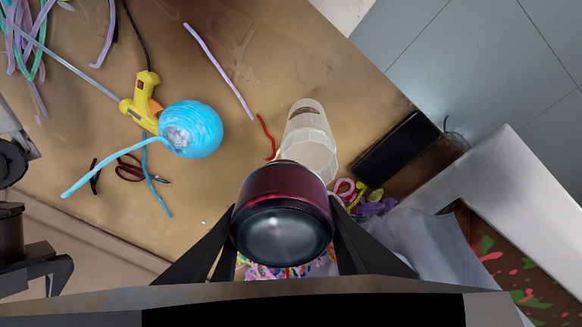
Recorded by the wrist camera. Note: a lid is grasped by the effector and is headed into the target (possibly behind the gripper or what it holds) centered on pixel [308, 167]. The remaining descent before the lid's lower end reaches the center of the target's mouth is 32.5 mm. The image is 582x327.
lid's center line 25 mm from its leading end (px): (283, 198)
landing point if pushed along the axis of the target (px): (286, 163)
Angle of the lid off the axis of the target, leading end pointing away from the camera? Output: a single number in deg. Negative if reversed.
-3
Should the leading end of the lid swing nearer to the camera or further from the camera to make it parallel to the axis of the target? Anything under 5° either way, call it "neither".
neither
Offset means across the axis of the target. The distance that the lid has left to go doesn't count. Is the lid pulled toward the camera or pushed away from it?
pulled
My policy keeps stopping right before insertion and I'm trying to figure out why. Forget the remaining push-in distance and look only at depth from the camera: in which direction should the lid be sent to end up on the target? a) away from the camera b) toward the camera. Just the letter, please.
a
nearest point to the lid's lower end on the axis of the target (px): (309, 184)
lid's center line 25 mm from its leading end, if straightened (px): (281, 196)
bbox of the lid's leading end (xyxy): [258, 158, 309, 199]
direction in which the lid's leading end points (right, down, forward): [-0.01, -0.52, 0.86]
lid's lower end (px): (284, 180)
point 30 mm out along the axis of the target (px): (309, 182)
